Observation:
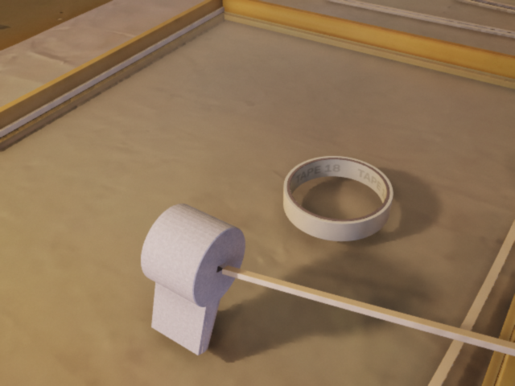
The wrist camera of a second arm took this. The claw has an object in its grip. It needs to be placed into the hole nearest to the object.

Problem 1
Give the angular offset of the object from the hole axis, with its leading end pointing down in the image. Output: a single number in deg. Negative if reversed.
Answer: 10
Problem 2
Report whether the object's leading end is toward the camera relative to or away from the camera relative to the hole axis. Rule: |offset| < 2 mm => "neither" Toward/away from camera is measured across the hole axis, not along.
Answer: neither
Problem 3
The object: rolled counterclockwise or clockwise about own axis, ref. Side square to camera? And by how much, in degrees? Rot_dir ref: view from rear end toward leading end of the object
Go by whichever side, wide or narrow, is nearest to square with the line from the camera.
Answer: Hard to tell from this view: somewhere between 1° counterclockwise and 40° counterclockwise. A closer look or another angle would help.
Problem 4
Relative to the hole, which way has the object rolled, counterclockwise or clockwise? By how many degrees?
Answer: Can't tell exactly from this view: probably between 15° clockwise and 24° counterclockwise. A closer look or another angle would help.
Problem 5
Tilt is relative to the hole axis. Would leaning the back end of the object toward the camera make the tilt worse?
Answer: Yes
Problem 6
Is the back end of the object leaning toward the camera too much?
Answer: Yes
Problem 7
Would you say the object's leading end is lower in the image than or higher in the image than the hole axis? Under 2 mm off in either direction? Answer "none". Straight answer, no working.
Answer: none
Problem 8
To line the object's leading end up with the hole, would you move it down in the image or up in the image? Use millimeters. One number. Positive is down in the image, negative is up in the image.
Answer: 0.1
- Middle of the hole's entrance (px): [220, 267]
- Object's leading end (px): [225, 269]
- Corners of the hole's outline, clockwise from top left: [217, 266], [225, 262], [224, 268], [216, 273]
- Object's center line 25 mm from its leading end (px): [265, 280]
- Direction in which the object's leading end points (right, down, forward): [-0.86, -0.16, 0.48]
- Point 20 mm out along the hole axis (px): [251, 282]
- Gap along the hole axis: 3.1 mm
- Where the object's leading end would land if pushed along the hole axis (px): [220, 267]
